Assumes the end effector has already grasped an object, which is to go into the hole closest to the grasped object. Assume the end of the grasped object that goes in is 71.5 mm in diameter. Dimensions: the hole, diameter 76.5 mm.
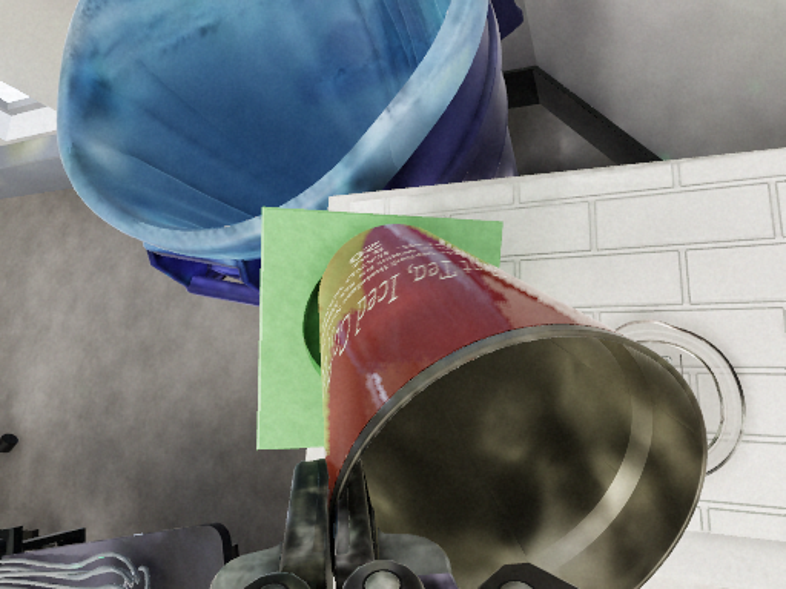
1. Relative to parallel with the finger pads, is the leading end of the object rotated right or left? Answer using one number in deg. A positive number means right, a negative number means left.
-5
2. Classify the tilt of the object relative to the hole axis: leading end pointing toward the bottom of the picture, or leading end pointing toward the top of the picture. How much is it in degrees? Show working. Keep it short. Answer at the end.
Leading end at [392, 295]
50 mm back along its center line: [420, 339]
If it were straight, that would be at [419, 314]
The difference has a component of 25.9 px toward the bottom of the picture
At about 2.6 px/mm, that's 25.9 / 2.6 = 10.0 mm
Its tail end leans asin(10.0 / 50) = 12° that way, so its leading end points toward the top of the picture
Answer: Up, 12°
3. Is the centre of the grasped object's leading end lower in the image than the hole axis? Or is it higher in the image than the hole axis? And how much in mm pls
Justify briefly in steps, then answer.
Leading end at [392, 295], hole at [382, 326]
Gap along the axis ≈ 7.3 mm
Pushed straight in, it lands at [389, 293]
Its miss has a component of 32.9 px toward the top of the picture
Scale that way ≈ 2.03 px/mm
Offset = 32.9 / 2.03 = 16.2 mm
Answer: Higher, 16.2 mm
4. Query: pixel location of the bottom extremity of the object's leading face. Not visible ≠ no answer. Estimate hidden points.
[389, 361]
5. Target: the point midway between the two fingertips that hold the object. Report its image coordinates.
[332, 493]
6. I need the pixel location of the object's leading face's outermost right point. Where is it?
[461, 293]
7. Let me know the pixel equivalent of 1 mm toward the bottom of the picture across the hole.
2.0
